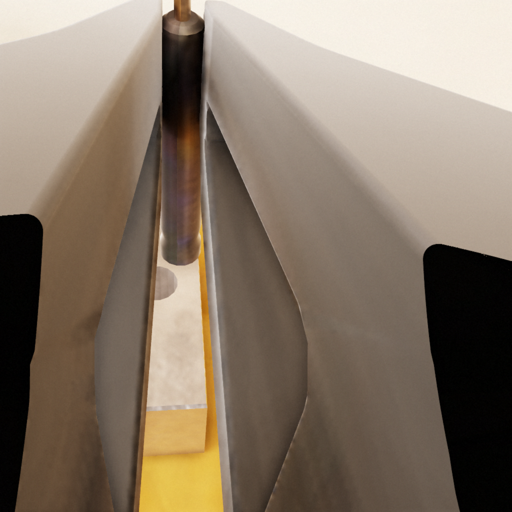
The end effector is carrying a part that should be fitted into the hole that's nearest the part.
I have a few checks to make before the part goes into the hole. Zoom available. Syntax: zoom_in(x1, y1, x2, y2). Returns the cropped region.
zoom_in(60, 90, 320, 350)
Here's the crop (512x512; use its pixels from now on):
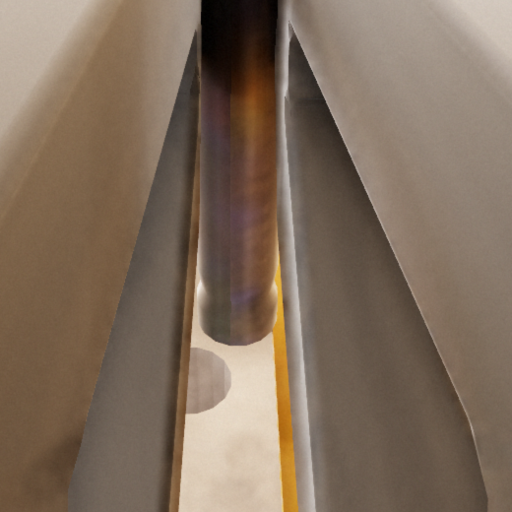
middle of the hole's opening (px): (188, 379)
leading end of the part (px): (237, 319)
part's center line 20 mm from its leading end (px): (237, 164)
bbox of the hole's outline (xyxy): [144, 347, 231, 414]
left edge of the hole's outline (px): (143, 381)
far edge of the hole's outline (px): (187, 346)
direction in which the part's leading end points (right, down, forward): [-0.10, 0.62, 0.78]
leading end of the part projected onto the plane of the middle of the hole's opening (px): (237, 402)

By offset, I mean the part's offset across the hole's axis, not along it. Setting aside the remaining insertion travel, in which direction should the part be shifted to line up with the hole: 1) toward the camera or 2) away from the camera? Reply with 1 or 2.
2

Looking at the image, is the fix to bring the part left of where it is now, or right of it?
The fix is to bring it left.

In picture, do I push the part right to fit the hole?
No

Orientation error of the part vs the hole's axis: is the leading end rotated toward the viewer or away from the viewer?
away
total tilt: 3 degrees
